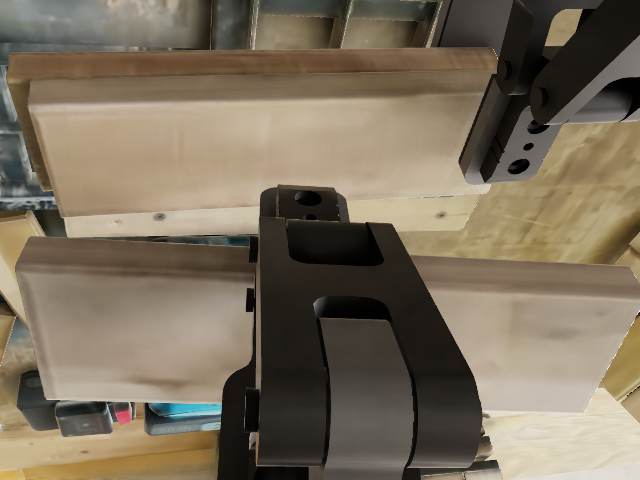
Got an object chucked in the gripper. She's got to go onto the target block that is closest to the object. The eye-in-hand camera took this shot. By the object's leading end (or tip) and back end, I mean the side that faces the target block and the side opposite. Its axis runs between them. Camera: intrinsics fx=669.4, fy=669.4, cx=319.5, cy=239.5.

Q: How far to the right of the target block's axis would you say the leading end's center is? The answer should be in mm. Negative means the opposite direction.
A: 1.4

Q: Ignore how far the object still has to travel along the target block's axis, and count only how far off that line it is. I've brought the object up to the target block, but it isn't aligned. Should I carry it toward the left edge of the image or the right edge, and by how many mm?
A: The left edge, 1.4 mm

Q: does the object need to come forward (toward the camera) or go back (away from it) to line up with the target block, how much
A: forward, 3.7 mm

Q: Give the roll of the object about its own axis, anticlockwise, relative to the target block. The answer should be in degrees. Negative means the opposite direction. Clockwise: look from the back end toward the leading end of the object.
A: -0.9

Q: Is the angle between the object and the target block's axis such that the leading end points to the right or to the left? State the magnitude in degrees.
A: 5.3° right

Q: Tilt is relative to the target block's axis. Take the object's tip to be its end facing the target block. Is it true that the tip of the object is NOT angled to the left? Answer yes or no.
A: yes

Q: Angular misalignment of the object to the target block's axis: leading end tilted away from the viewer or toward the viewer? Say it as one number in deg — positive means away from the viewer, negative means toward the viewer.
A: 15.5
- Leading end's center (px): [331, 317]
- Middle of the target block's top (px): [292, 157]
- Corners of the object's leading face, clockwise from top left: [29, 233], [628, 263], [568, 382], [57, 366]
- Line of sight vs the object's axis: 45.0°
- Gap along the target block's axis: 56.1 mm
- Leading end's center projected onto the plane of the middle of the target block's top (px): [299, 164]
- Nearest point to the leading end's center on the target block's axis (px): [324, 311]
